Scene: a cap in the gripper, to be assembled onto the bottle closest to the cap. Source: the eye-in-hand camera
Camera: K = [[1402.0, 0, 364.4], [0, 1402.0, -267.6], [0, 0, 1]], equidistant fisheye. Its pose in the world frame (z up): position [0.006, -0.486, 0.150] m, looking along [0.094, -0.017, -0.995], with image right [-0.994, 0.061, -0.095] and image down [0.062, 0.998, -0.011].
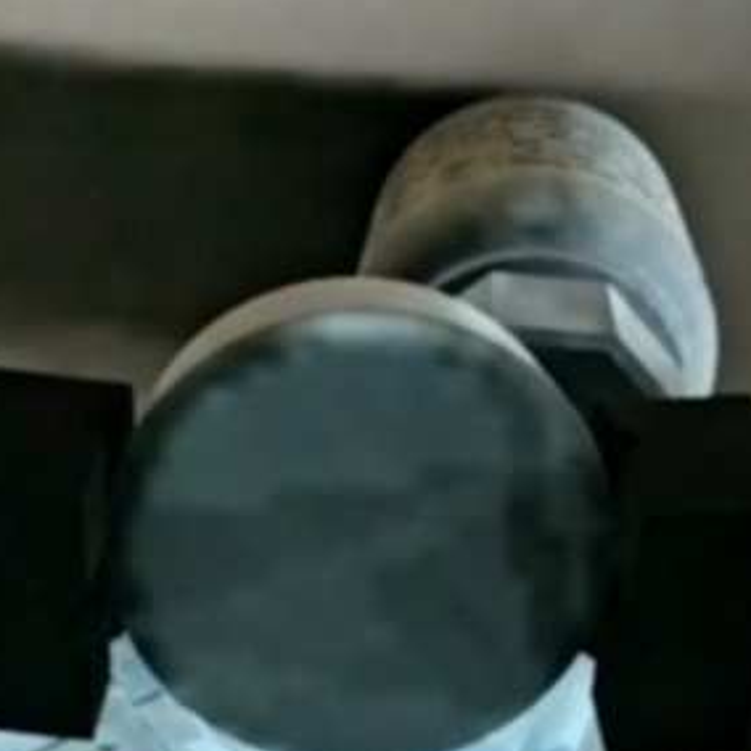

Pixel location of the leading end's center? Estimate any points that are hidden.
(353, 488)

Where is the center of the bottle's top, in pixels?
(533, 460)

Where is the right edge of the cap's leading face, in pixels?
(574, 495)

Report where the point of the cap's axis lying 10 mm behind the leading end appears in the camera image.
(359, 535)

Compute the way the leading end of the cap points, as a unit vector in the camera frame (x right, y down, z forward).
[-0.04, 0.24, 0.97]

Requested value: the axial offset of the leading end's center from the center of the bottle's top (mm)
13.1

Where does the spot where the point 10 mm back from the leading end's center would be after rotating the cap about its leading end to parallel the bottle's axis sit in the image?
(336, 568)

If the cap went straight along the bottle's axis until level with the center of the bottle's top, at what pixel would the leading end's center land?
(371, 403)

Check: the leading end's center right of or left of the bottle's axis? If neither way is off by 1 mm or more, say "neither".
Left

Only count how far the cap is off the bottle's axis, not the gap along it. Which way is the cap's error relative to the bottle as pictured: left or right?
Left

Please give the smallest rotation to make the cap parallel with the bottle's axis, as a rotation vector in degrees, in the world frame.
[-13, 9, 0]

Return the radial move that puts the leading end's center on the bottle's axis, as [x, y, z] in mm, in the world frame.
[-11.9, 5.4, 0.0]

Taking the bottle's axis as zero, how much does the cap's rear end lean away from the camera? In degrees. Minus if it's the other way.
-14

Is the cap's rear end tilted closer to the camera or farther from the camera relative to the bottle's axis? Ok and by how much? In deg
14 deg closer

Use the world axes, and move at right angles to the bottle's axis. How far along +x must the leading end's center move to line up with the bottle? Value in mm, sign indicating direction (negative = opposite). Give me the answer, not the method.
-11.9

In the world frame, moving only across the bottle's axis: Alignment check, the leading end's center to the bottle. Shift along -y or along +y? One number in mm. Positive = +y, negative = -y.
5.4

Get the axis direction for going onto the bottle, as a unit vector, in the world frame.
[0.00, 0.00, -1.00]

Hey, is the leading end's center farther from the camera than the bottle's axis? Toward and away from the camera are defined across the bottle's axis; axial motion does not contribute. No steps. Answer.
No

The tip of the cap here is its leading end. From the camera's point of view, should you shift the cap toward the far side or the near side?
The far side

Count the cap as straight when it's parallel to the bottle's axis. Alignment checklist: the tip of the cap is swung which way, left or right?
left

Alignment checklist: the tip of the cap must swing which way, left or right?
right

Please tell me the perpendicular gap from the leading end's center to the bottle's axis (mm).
13.0
